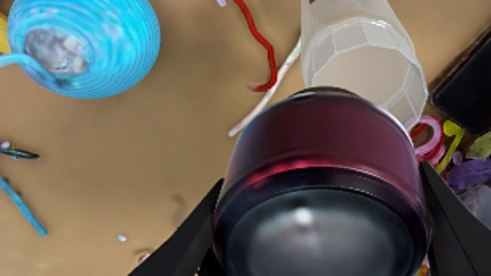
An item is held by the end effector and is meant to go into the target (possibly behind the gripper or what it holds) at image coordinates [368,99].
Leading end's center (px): x=326, y=129
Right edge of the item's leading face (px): x=379, y=122
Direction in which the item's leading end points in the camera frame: [-0.01, -0.52, 0.86]
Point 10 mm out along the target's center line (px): x=371, y=109
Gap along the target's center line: 32 mm
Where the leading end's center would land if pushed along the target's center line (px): x=322, y=94
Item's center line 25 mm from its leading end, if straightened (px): x=329, y=165
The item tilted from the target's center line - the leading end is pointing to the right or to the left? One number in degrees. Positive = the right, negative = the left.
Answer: 4.5
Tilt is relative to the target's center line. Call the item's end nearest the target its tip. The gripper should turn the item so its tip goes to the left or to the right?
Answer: So the tip goes to the left.
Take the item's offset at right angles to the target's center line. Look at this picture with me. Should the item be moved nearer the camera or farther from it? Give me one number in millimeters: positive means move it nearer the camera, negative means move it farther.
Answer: -8 mm
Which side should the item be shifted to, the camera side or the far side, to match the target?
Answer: The far side, 8 mm.
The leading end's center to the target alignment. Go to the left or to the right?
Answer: Right
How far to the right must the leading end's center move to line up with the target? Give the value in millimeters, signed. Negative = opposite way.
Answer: 22
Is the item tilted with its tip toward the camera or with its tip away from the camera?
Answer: It's tilted 2.1° with its tip toward the camera.
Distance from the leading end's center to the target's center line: 23 mm
